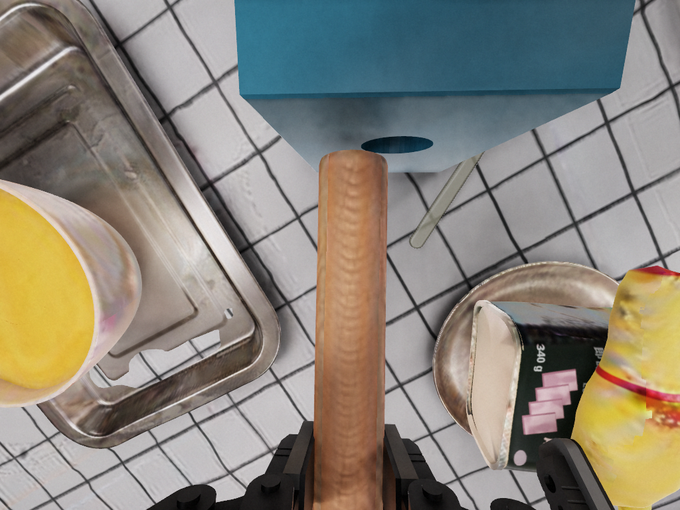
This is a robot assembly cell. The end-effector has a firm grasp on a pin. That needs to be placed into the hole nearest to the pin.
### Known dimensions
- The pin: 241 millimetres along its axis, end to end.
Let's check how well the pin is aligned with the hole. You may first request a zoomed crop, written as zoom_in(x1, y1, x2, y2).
zoom_in(210, 60, 510, 360)
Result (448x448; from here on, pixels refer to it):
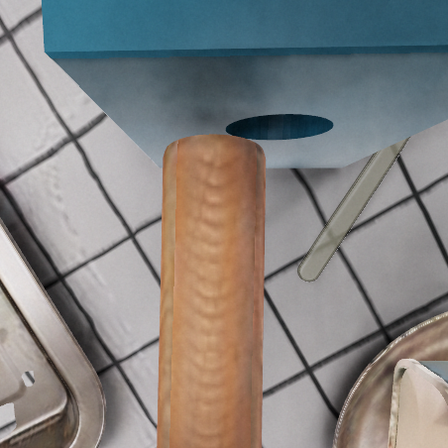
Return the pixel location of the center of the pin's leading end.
[214, 150]
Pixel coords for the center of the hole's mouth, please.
[278, 128]
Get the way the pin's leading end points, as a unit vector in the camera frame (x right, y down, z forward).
[0.02, -1.00, -0.01]
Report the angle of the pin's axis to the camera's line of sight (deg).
70°
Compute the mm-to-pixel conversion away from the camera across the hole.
1.0
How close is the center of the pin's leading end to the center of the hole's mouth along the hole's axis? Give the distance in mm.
6 mm
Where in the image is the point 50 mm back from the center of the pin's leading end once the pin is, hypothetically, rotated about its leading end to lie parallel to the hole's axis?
[211, 342]
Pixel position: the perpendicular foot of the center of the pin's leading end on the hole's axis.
[277, 152]
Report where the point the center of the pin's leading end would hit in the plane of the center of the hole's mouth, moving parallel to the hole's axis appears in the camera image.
[214, 126]
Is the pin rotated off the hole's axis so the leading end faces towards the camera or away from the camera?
away
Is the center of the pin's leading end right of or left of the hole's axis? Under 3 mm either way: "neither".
left
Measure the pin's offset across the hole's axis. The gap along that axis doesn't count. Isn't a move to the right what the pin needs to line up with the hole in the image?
Yes
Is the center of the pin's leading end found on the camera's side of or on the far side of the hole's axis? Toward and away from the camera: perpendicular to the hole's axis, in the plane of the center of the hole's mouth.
camera's side
